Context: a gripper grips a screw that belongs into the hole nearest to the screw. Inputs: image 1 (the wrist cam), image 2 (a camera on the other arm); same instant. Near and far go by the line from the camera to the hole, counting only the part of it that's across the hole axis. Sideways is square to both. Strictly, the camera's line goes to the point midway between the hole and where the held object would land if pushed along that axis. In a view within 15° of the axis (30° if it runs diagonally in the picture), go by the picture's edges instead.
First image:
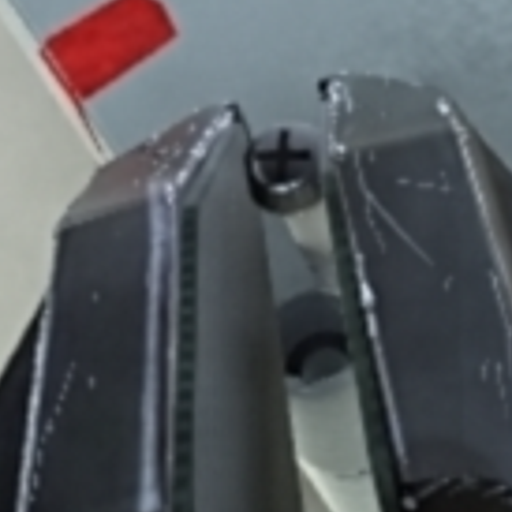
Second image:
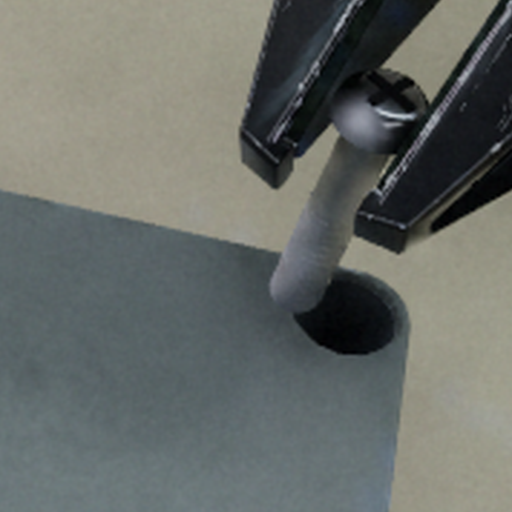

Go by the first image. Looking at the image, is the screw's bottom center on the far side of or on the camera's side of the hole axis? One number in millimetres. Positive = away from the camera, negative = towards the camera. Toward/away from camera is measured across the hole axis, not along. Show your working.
The first image: bottom at [341, 276], hole at [312, 333]
The second image: bottom at [291, 297], hole at [346, 312]
Let g be the gap along the axis, d the offset away from the first image's camera, and s the offset to the right in the first image
s ≈ 4.0 mm
In the first image it looks 3.6 mm out along the axis: 0.39 g + 0.92 d - 0.04 s = 3.6
In the second image it looks -0.3 mm out along the axis: 0.66 g - 0.74 d + 0.09 s = -0.3
Solving: g = 2.4 mm, d = 3.1 mm
Final answer: 3.1
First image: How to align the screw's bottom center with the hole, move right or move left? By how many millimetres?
left, 4.0 mm
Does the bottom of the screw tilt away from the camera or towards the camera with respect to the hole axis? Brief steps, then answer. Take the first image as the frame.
If it were straight, the screw would be seen about 25° from end-on
It's seen about 23° from end-on
Its upper end leans 25 - 23 = 2° towards the camera, so its bottom points away from the camera
Final answer: away
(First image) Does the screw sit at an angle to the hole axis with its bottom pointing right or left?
right
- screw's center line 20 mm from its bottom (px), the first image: [294, 178]
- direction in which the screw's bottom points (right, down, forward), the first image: [0.27, 0.54, 0.79]
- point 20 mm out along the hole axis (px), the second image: [413, 145]
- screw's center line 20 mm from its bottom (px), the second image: [372, 128]
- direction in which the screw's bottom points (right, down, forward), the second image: [-0.09, 0.61, 0.79]
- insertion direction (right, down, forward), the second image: [-0.03, 0.62, 0.79]
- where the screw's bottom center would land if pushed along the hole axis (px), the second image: [285, 316]
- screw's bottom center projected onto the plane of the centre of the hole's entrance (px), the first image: [344, 287]
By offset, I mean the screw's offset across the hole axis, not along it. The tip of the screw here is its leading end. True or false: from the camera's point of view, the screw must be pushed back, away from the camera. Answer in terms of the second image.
True
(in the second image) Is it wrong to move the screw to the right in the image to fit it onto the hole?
No
